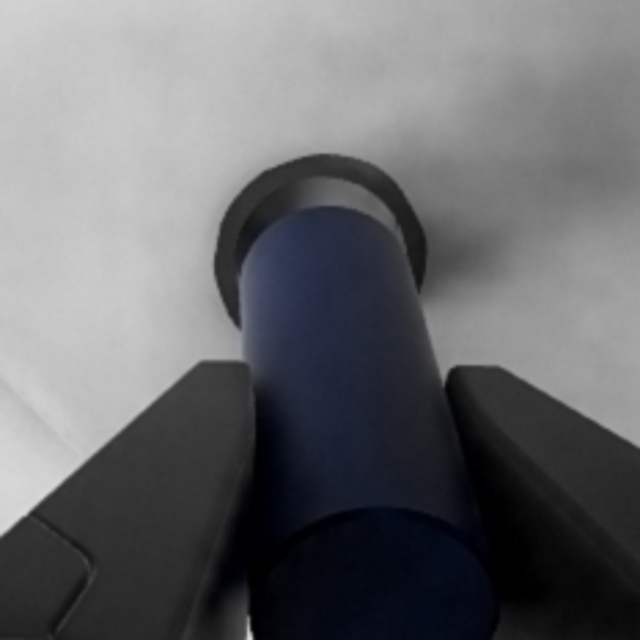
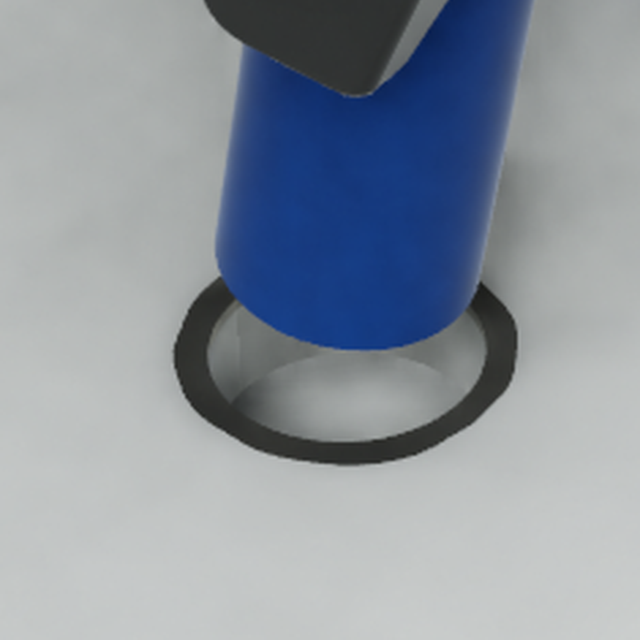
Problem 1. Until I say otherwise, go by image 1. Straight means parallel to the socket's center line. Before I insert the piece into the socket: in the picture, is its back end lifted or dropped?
Dropped
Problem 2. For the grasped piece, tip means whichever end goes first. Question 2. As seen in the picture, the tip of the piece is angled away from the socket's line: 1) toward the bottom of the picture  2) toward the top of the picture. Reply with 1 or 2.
2
